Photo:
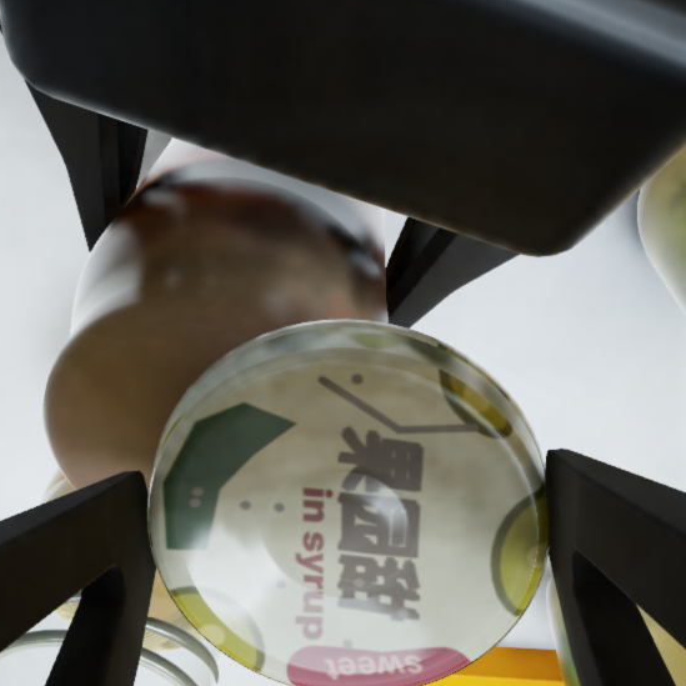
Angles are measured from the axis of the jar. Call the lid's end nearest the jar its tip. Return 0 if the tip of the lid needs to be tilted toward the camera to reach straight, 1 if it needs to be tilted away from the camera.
0
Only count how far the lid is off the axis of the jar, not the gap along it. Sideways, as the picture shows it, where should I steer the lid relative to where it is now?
Further left
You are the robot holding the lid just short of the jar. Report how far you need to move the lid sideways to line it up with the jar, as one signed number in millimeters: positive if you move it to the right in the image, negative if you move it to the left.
-25 mm
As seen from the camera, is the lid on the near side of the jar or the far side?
near
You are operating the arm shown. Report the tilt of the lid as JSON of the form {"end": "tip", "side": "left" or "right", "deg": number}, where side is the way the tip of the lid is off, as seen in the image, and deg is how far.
{"end": "tip", "side": "right", "deg": 2}
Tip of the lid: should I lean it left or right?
Left.
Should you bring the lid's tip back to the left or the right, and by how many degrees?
The left, 2°
